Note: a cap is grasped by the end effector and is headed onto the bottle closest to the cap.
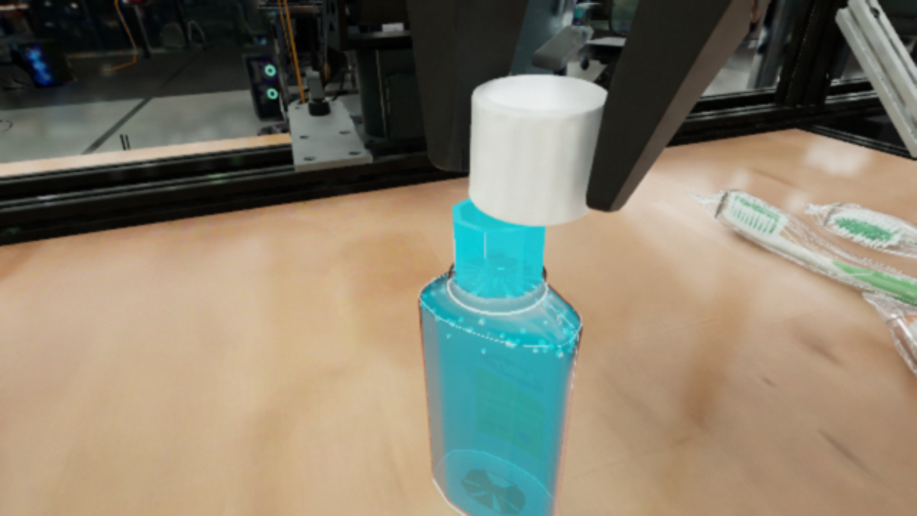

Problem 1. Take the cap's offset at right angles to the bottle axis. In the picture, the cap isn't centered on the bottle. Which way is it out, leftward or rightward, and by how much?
Rightward, 6.2 mm

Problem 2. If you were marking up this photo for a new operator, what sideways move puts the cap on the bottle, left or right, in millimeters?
Left, 6.2 mm

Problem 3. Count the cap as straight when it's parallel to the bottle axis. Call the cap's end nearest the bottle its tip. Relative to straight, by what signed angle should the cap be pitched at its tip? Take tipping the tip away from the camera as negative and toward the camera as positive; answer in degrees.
+5°
